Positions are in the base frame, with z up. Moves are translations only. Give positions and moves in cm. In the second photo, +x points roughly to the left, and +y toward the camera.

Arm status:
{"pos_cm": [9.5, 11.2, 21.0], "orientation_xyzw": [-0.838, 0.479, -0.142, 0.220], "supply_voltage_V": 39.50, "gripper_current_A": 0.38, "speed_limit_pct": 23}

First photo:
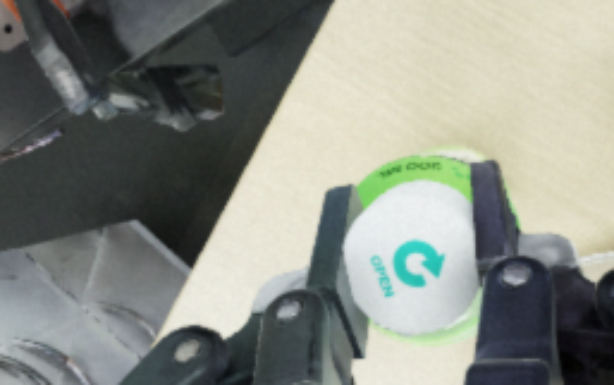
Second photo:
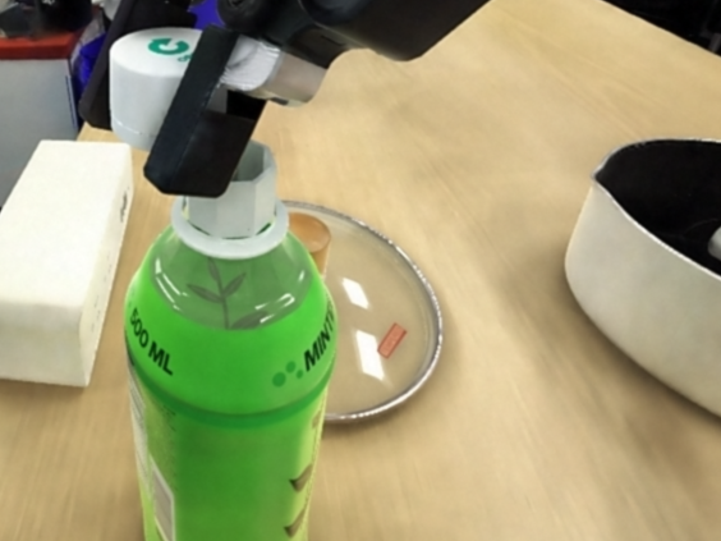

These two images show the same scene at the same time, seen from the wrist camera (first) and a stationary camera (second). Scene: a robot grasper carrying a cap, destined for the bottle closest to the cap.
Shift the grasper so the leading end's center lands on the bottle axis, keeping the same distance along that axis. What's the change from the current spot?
[-1.5, 0.0, 0.0]
